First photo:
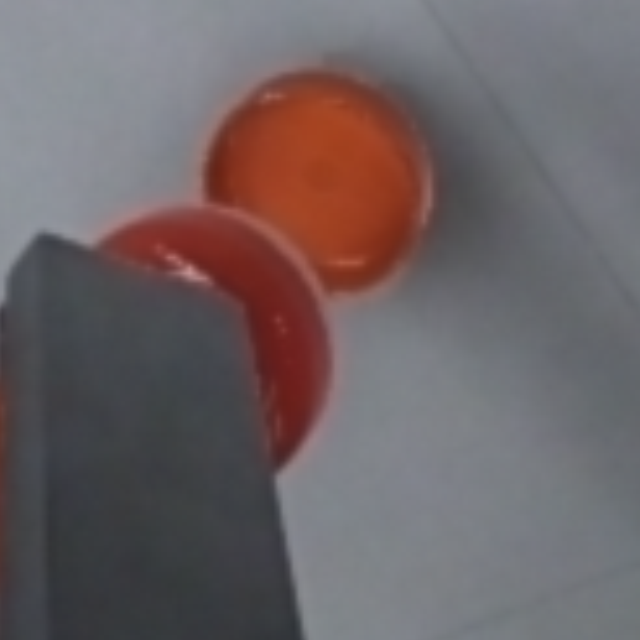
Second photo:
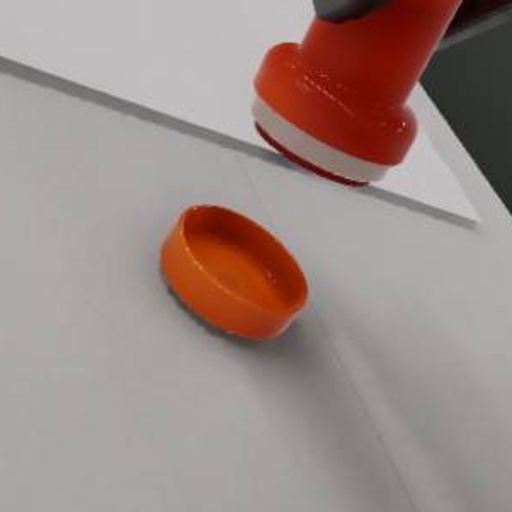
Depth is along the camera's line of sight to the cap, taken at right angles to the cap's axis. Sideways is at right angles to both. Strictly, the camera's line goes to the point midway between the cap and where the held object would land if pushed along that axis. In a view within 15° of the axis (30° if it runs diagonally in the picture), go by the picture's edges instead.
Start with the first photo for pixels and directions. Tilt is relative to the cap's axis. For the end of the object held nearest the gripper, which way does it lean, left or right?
left

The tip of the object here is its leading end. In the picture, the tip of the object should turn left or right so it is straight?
left

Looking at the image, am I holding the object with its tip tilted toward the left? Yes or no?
No

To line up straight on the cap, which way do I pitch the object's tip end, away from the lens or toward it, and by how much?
Toward the lens, 2°

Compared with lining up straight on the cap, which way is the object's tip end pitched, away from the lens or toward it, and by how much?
Away from the lens, 2°

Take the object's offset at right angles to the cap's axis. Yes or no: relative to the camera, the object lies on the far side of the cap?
Yes

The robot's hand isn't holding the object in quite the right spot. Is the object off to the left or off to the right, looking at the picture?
It's off to the left.

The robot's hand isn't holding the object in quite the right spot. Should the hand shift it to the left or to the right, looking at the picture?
It should shift it to the right.
